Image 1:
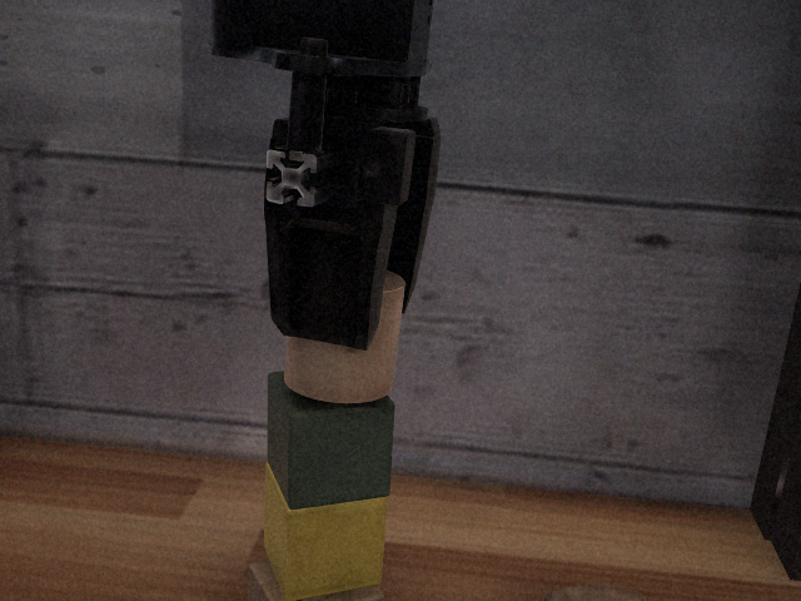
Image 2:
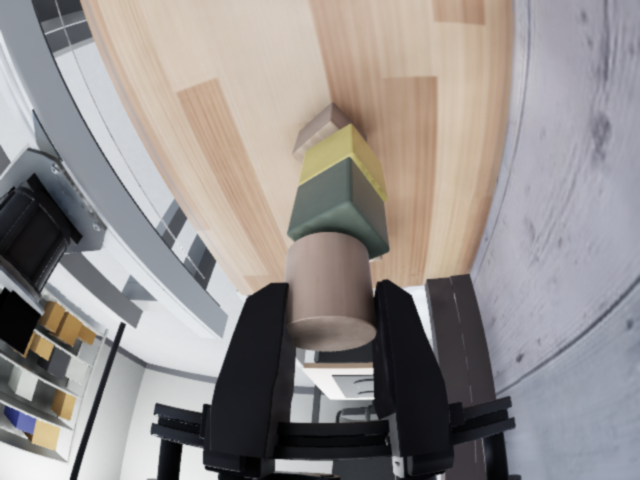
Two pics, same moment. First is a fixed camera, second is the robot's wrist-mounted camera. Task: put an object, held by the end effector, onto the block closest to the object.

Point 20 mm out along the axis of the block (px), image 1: [332, 315]
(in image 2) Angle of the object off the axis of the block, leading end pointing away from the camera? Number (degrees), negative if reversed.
-1
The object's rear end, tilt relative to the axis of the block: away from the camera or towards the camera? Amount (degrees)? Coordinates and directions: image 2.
Away, 1°
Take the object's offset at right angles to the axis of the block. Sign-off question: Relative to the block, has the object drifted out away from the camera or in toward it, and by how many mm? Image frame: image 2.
Out away from the camera, 3.8 mm
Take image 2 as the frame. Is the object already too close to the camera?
No
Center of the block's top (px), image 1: [329, 386]
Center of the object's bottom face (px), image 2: [327, 259]
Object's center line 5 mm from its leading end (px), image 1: [340, 363]
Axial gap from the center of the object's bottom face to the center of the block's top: 3.6 mm
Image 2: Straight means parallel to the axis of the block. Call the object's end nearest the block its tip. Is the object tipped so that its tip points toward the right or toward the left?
Its tip points toward the left.
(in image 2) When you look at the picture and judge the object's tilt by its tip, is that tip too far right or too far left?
The tip is too far left.
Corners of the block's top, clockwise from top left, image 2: [284, 235], [350, 202], [392, 253], [331, 276]
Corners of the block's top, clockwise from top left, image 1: [266, 370], [364, 362], [396, 402], [289, 413]
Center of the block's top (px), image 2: [339, 244]
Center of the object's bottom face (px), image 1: [338, 381]
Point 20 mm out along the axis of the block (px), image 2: [337, 295]
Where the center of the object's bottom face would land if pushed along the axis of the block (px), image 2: [327, 251]
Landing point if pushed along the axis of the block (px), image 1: [337, 394]
